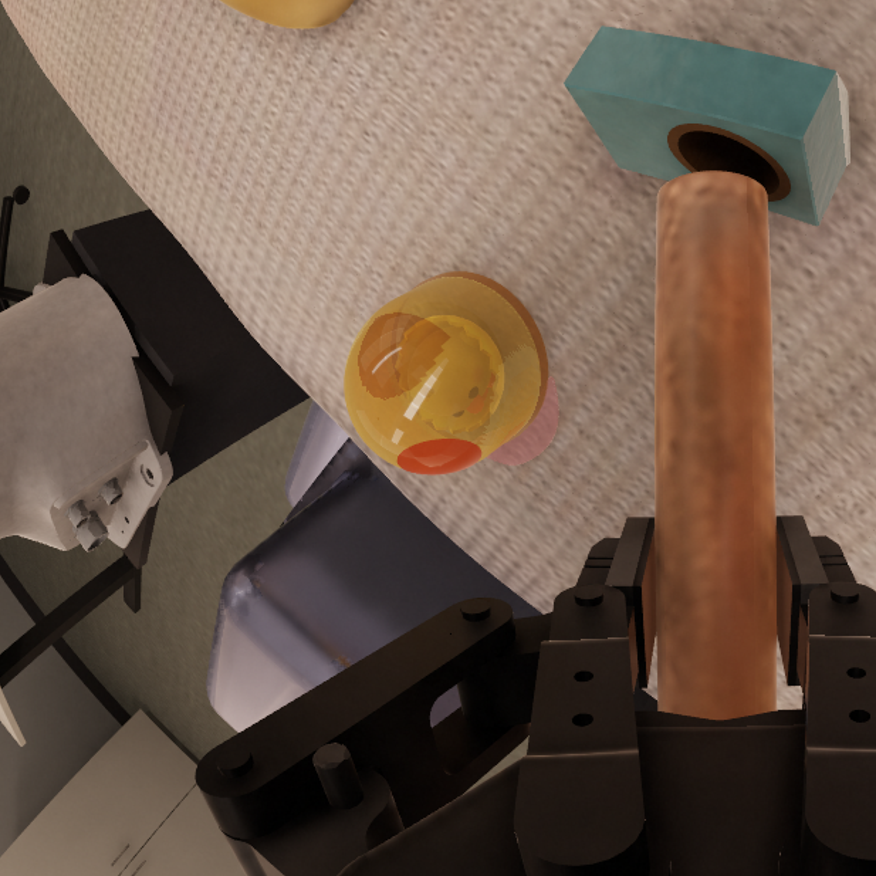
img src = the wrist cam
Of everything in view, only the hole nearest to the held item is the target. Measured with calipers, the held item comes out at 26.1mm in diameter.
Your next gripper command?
Tilt the held item's rear end 24° left and 7° farther from the camera, pivoting on its leading end. Then push it straight in.

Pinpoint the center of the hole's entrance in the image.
[728, 164]

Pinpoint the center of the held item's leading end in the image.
[712, 195]

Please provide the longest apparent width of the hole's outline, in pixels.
111

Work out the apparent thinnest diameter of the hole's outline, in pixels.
46

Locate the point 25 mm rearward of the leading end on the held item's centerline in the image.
[713, 293]

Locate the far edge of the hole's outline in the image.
[718, 183]

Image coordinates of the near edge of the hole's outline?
[739, 142]

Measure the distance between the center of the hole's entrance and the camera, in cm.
17.1 cm

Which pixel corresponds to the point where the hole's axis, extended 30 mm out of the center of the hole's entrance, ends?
[674, 269]

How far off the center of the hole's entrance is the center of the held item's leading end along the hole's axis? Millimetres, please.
9.1 mm

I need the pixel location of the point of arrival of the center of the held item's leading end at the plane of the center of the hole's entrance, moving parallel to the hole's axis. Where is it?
[727, 165]

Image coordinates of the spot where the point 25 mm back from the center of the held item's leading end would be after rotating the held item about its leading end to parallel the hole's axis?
[666, 285]
